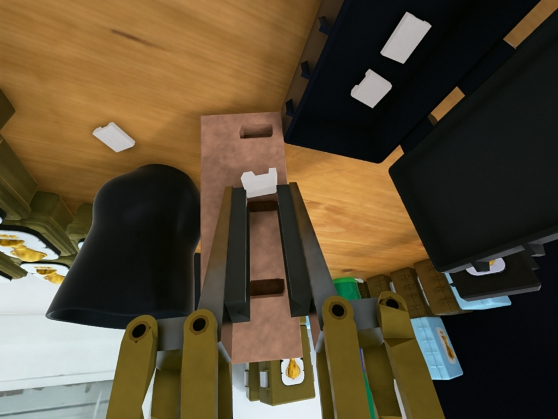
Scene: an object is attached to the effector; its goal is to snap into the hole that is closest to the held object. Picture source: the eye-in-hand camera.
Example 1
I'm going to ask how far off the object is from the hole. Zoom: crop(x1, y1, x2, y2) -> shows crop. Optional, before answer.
crop(220, 140, 320, 240)
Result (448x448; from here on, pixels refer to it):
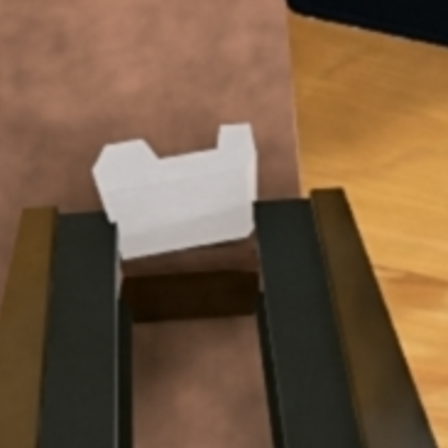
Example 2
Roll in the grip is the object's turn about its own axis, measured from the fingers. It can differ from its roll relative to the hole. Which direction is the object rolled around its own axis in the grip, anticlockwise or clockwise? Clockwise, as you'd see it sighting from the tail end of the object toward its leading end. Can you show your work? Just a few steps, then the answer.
Across its leading end, its midline runs from (116, 240) to (253, 215)
Square in the fingers, that would run from (115, 233) to (254, 222)
So it's rolled about 6° anticlockwise
Answer: anticlockwise
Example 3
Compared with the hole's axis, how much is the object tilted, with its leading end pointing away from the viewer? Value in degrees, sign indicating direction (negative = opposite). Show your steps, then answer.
If it were straight, the object would be seen about 18° from end-on
It's seen about 23° from end-on
Its tail end leans 23 - 18 = 5° away from the viewer, so its leading end points toward the viewer
Answer: -5
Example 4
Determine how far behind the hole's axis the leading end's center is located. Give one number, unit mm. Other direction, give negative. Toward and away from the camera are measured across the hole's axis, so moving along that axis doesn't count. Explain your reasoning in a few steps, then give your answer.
Leading end at (185, 227), hole at (180, 284)
Gap along the axis ≈ 10.2 mm
Pushed straight in, it lands at (188, 248)
Its miss has a component of 34.4 px away from the viewer
Scale that way ≈ 6.51 px/mm
Offset = 34.4 / 6.51 = 5.3 mm
Answer: 5.3
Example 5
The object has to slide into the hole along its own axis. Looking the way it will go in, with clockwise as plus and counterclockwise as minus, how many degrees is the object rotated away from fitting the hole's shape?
-7°
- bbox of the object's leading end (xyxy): [116, 199, 254, 257]
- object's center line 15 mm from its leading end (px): (177, 181)
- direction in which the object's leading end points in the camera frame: [-0.01, 0.31, 0.95]
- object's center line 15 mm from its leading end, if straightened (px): (179, 191)
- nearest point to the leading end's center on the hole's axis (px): (176, 266)
